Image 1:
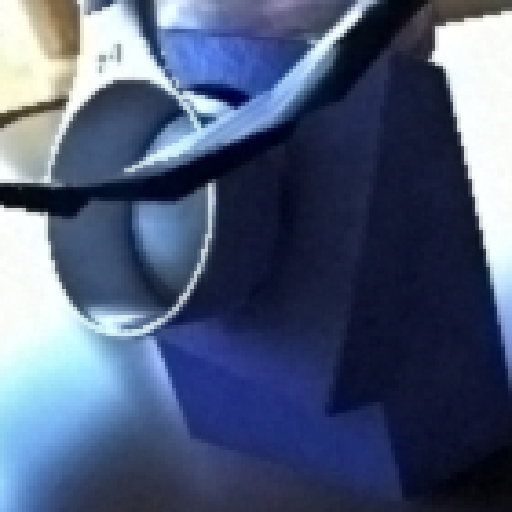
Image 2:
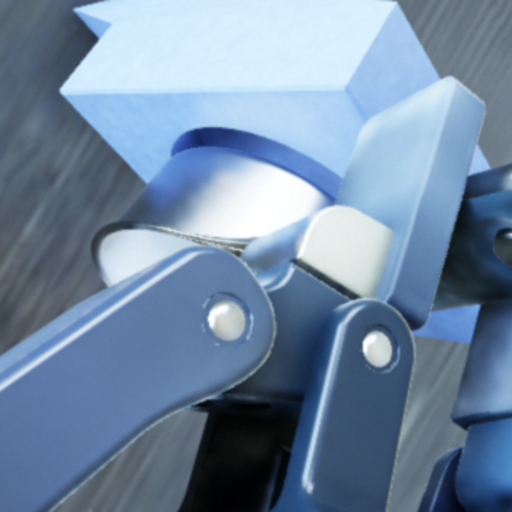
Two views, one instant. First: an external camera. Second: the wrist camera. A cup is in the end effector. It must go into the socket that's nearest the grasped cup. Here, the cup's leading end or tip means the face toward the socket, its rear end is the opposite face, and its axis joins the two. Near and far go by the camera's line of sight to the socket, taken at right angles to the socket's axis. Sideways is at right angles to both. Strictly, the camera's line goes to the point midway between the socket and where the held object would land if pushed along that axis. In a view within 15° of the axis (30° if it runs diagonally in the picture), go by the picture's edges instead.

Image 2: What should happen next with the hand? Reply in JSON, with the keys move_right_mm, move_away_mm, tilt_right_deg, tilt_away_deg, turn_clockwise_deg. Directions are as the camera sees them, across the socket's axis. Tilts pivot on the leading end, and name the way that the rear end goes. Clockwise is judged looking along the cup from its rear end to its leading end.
{"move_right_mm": 0.7, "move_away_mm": -3.0, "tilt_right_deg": 0, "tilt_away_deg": 2, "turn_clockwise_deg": 0}
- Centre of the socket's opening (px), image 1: (202, 197)
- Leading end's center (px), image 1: (198, 209)
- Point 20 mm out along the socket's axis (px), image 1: (140, 196)
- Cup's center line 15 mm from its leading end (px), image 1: (151, 207)
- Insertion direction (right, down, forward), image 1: [0.74, 0.02, 0.67]
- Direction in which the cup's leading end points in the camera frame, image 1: [0.75, 0.06, 0.66]
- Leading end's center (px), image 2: (275, 225)
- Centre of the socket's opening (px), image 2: (285, 214)
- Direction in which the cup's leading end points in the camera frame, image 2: [0.36, -0.77, 0.52]
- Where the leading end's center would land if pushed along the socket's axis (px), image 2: (280, 217)
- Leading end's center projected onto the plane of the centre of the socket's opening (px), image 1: (204, 210)
